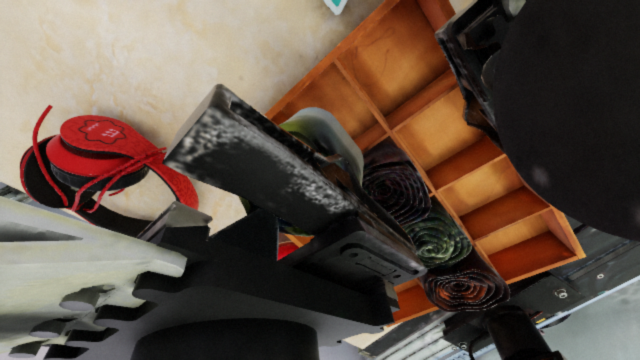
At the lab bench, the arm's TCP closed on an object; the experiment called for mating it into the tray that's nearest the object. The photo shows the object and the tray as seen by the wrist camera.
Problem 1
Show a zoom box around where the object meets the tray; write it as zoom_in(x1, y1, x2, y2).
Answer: zoom_in(200, 20, 440, 260)
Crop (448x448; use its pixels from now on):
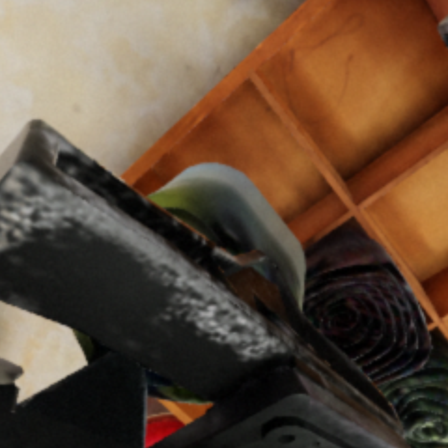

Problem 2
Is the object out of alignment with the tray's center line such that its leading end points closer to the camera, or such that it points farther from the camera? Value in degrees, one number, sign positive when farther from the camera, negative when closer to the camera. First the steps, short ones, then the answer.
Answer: Leading end at (210, 258)
10 mm back along its center line: (205, 267)
If it were straight, that would be at (207, 267)
The difference has a component of 0.2 px closer to the camera
At about 1.94 px/mm, that's 0.2 / 1.94 = 0.1 mm
Its back end leans asin(0.1 / 10) = 1° that way, so its leading end points farther from the camera
So: 1

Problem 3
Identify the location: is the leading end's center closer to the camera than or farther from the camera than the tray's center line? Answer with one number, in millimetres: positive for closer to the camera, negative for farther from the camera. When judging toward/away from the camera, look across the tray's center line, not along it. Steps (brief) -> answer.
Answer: Leading end at (210, 258), tray at (238, 198)
Gap along the axis ≈ 31.6 mm
Pushed straight in, it lands at (217, 235)
Its miss has a component of 41.0 px farther from the camera
Scale that way ≈ 1.8 px/mm
Offset = 41.0 / 1.8 = 22.8 mm
So: -22.8

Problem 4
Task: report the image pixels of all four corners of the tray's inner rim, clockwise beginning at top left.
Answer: (128, 186), (248, 75), (350, 210), (230, 295)

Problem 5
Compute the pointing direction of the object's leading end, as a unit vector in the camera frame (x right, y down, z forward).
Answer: [0.18, -0.45, 0.88]

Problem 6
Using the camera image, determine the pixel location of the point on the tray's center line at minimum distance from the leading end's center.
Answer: (232, 218)

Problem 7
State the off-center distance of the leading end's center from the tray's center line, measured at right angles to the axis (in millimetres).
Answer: 23.2
